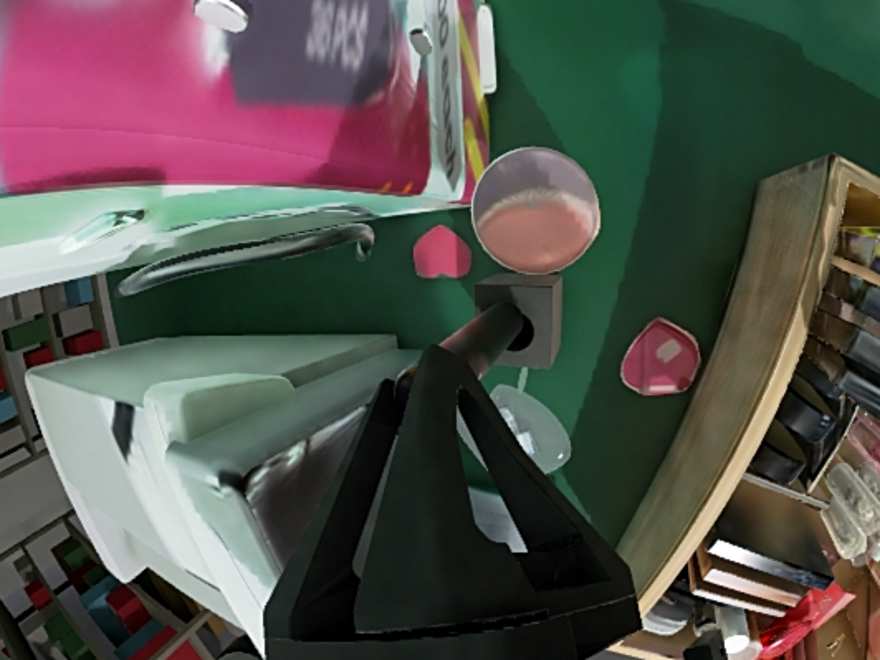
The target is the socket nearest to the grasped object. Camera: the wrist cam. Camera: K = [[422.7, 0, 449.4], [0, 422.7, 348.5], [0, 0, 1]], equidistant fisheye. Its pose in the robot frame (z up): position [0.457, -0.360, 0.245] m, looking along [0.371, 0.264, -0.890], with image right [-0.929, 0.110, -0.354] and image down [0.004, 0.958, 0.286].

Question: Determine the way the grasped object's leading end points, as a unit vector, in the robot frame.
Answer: [0.00, 0.00, -1.00]

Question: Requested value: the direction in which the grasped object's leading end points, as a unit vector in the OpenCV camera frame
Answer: [0.35, -0.28, 0.89]

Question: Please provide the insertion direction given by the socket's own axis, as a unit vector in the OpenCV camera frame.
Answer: [0.35, -0.29, 0.89]

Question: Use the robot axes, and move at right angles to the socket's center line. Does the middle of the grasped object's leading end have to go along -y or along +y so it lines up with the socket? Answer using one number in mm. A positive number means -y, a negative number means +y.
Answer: -6.4

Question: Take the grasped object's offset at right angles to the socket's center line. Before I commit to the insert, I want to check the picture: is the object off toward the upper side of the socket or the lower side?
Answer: It's off toward the upper side in the picture.

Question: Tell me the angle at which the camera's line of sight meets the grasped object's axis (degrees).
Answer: 19

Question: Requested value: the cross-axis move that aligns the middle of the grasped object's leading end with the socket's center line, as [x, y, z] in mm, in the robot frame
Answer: [-3.2, 6.4, 0.0]

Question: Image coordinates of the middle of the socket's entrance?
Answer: (513, 331)

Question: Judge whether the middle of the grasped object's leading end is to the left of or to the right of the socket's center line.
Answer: left

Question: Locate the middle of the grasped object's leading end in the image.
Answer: (505, 319)

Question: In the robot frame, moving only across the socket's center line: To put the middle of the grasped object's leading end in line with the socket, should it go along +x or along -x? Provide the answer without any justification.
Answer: -x

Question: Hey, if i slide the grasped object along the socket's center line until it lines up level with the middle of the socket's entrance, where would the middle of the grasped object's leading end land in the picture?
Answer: (506, 319)

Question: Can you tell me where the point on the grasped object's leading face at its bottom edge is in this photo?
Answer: (504, 337)

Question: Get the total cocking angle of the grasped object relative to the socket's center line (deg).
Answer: 0
